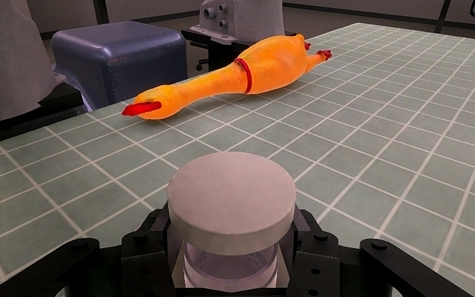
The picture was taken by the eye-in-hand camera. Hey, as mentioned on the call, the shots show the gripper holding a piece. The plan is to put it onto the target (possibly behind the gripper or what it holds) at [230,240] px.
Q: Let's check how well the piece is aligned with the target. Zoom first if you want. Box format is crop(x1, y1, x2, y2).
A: crop(140, 77, 360, 297)
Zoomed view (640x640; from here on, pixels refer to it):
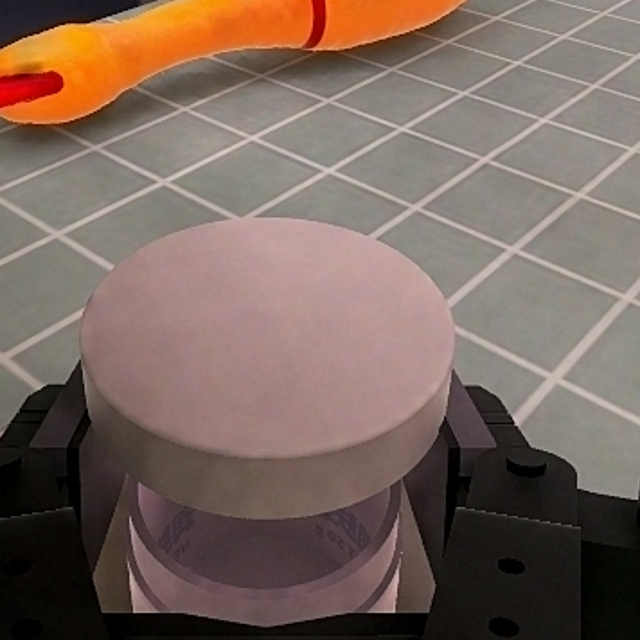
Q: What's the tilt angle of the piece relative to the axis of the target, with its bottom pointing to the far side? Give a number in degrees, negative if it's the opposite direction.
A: 0
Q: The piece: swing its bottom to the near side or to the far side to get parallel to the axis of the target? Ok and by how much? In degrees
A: 0°
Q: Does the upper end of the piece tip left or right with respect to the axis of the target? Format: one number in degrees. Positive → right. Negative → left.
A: 0
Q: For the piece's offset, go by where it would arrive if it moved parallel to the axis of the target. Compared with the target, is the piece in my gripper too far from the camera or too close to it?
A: It's too close to the camera.
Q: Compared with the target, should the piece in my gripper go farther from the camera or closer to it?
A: It should go farther from the camera.
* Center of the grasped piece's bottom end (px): (267, 375)
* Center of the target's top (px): (264, 477)
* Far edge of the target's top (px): (265, 382)
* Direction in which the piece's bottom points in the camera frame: [-0.02, 0.85, 0.52]
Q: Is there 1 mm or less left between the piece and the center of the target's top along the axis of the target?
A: No
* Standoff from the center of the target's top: 25.3 mm
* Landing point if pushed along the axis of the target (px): (266, 492)
